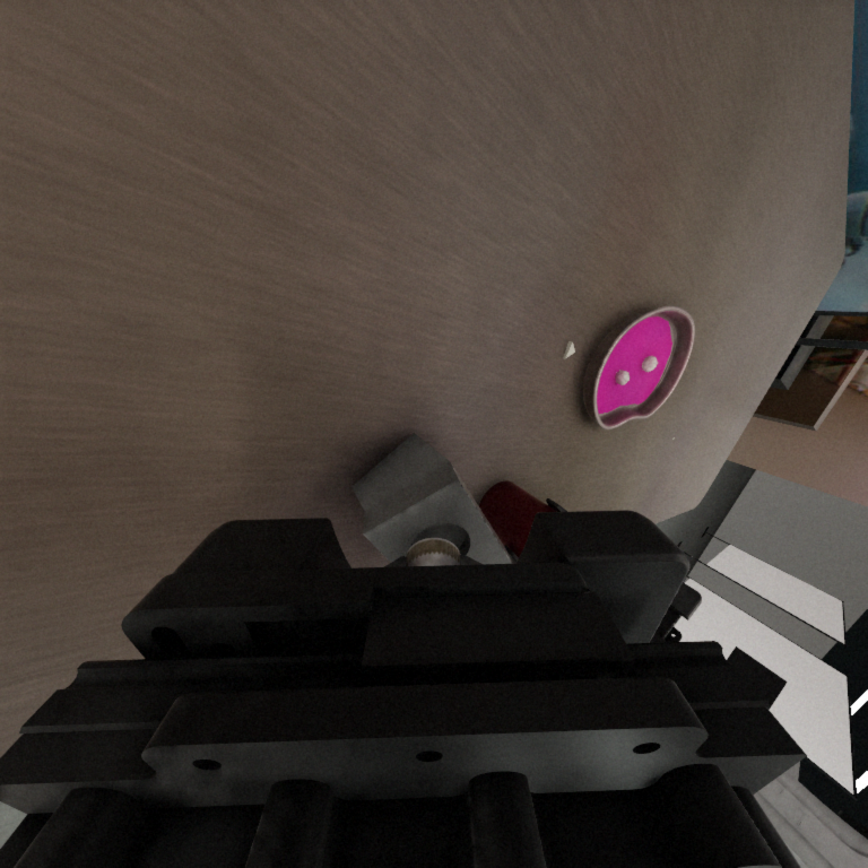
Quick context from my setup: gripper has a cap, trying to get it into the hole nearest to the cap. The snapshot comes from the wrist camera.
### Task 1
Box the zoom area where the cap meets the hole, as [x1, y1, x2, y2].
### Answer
[340, 490, 500, 650]
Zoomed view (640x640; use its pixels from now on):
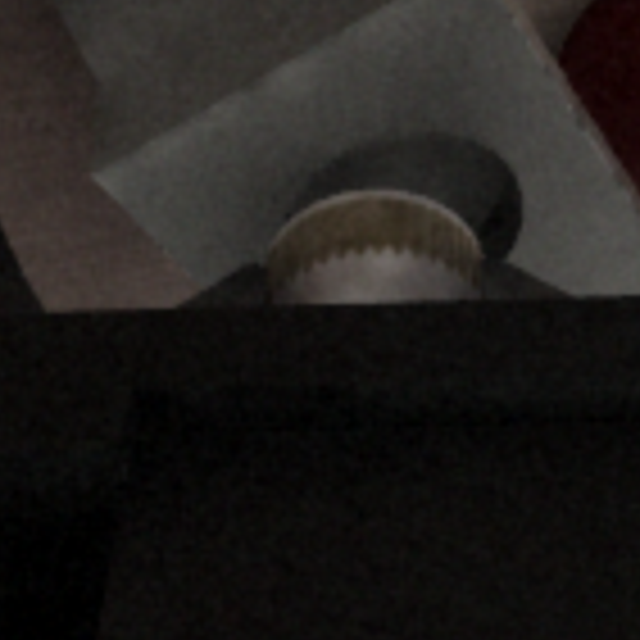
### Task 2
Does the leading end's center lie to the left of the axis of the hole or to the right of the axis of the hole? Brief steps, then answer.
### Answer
Leading end at [373, 273], hole at [404, 229]
Gap along the axis ≈ 9.3 mm
Pushed straight in, it lands at [363, 222]
Its miss has a component of 39.1 px to the left
Scale that way ≈ 6.9 px/mm
Offset = 39.1 / 6.9 = 5.7 mm
So: Left
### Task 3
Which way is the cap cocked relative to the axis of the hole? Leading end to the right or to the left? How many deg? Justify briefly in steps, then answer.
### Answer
Leading end at [373, 273]
10 mm back along its center line: [376, 335]
If it were straight, that would be at [386, 335]
The difference has a component of 10.2 px to the left
At about 7.8 px/mm, that's 10.2 / 7.8 = 1.3 mm
Its tail end leans asin(1.3 / 10) = 7° that way, so its leading end points to the right
So: 7° right
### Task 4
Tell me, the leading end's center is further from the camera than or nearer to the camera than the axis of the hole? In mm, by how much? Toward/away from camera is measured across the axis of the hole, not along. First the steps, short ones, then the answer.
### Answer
Leading end at [373, 273], hole at [404, 229]
Gap along the axis ≈ 9.3 mm
Pushed straight in, it lands at [363, 222]
Its miss has a component of 17.8 px nearer to the camera
Scale that way ≈ 5.06 px/mm
Offset = 17.8 / 5.06 = 3.5 mm
So: 3.5 mm nearer
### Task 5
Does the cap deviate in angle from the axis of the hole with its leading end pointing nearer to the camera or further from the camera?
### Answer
Further
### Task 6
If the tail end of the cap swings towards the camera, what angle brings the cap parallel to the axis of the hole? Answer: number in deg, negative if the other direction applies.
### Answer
-2
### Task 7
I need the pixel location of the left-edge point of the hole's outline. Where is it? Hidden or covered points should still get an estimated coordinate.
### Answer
[284, 261]
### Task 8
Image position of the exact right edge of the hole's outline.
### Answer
[522, 197]
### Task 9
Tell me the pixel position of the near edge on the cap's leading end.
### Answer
[354, 189]
